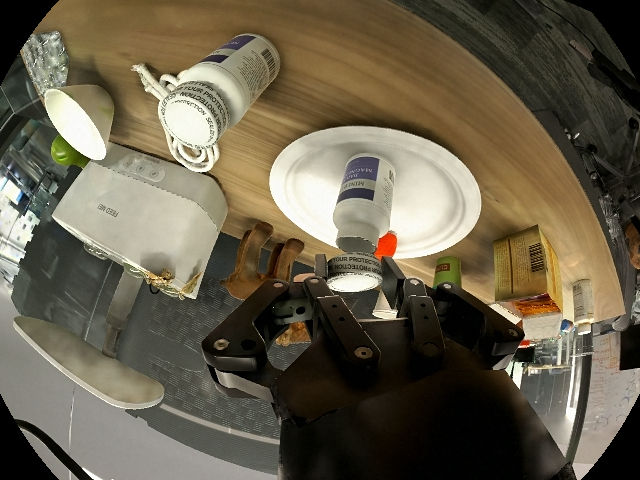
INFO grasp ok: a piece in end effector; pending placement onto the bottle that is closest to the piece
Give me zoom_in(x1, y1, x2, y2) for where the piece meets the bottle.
zoom_in(280, 200, 380, 300)
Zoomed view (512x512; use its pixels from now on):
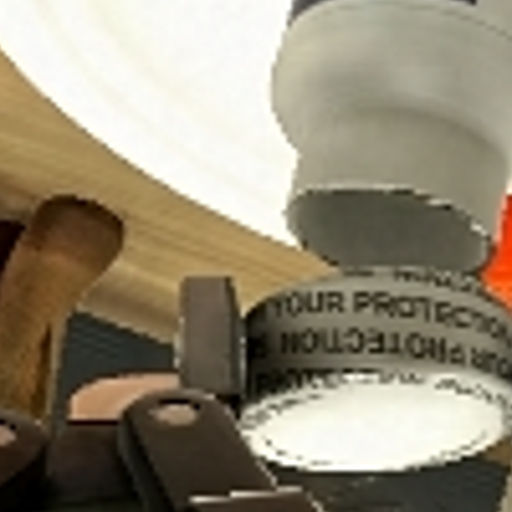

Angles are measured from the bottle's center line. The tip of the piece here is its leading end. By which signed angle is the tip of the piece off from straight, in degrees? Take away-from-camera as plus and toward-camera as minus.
+3°

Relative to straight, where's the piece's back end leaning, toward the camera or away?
It's leaning toward the camera.

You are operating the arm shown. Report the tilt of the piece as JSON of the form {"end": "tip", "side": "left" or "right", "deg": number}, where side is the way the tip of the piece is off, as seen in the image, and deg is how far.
{"end": "tip", "side": "left", "deg": 15}

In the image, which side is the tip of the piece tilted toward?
Left

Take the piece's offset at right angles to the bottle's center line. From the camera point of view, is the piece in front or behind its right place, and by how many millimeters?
In front, 4 mm

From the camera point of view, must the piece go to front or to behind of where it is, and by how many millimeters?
To behind, 4 mm

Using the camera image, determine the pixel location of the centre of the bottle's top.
(389, 238)

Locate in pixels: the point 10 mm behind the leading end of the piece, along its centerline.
(377, 393)

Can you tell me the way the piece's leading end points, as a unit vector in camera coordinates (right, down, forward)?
[0.00, -0.87, 0.50]

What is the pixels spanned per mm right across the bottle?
6.8

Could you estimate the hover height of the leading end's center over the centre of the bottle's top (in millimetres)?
16

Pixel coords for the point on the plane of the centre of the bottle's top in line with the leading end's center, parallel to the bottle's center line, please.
(394, 227)
